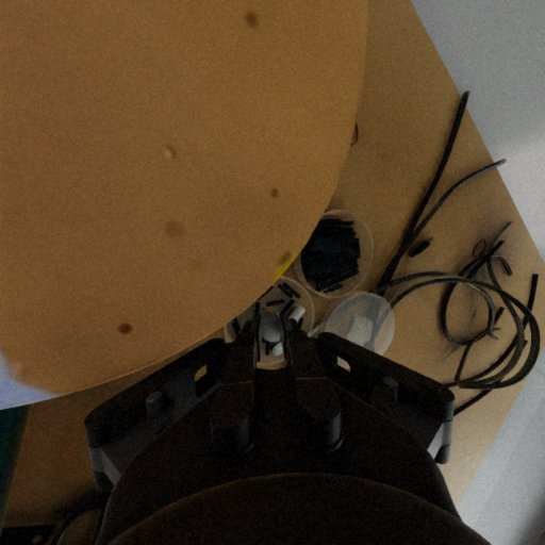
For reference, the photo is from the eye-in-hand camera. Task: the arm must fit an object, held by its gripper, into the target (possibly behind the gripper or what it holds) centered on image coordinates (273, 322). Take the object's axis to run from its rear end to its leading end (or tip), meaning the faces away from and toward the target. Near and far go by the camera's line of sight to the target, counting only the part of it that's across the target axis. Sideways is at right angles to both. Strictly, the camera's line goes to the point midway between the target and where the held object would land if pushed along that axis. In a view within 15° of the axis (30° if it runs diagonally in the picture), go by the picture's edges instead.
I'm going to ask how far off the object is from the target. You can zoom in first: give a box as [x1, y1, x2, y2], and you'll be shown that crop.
[160, 220, 360, 420]
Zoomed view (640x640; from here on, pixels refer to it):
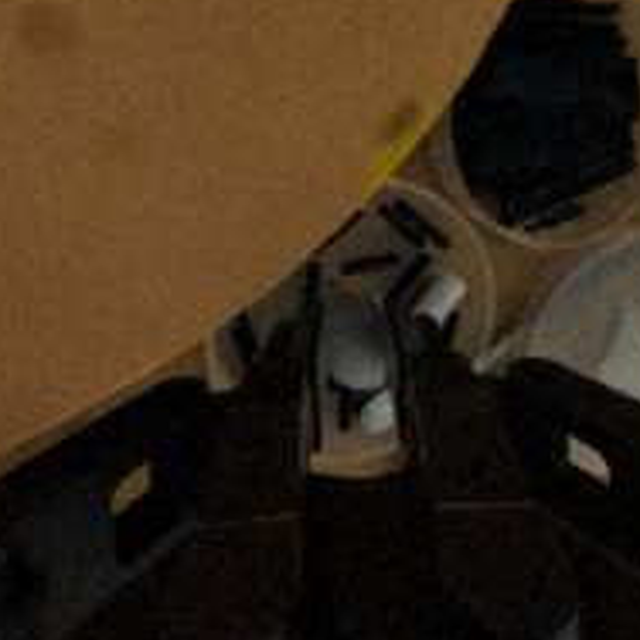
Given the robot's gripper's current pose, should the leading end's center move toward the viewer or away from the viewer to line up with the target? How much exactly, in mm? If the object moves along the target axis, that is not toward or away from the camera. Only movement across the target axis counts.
3 mm away
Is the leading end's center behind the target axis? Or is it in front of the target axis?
in front
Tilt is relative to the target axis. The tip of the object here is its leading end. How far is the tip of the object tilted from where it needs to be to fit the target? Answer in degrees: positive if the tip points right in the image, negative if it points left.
+17°
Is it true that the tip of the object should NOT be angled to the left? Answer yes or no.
no
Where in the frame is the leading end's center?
(354, 330)
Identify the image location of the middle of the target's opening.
(363, 326)
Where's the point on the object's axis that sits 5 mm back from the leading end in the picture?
(354, 341)
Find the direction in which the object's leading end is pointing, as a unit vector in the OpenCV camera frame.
[-0.04, -0.30, 0.95]
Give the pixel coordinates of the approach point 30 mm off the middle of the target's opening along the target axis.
(400, 381)
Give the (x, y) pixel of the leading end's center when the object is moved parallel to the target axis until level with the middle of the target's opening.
(350, 325)
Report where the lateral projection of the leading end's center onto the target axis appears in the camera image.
(366, 331)
